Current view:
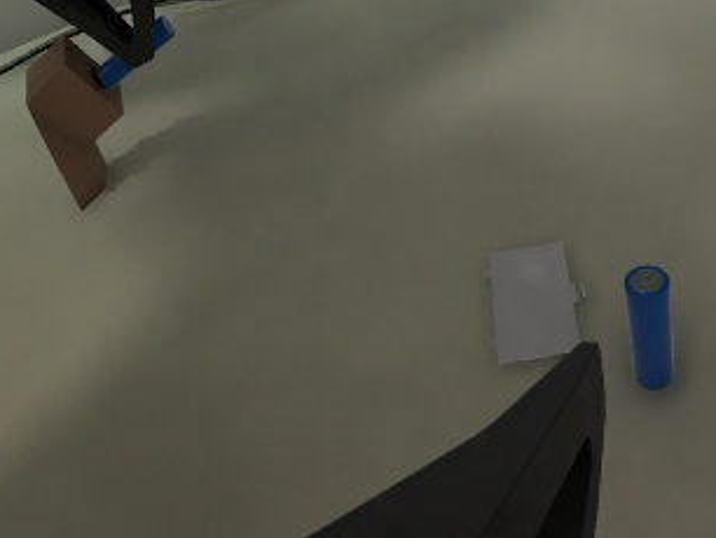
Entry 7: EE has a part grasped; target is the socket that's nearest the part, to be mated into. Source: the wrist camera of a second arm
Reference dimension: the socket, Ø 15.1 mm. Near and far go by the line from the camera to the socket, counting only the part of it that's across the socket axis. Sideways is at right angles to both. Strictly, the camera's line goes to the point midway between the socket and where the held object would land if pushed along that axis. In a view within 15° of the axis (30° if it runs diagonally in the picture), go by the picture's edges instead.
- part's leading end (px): (104, 79)
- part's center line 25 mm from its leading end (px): (135, 52)
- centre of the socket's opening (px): (98, 78)

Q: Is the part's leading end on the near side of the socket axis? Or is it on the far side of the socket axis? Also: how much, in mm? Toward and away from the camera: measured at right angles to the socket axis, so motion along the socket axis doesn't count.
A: Hard to tell from this view: somewhere between 11 mm to the near side and 4 mm to the far side. I'd look again from closer, or from another side.

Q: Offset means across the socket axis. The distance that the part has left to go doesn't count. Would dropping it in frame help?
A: No
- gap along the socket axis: 4 mm
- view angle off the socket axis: 67 degrees
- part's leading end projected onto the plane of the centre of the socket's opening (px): (99, 83)
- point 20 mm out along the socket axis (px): (122, 55)
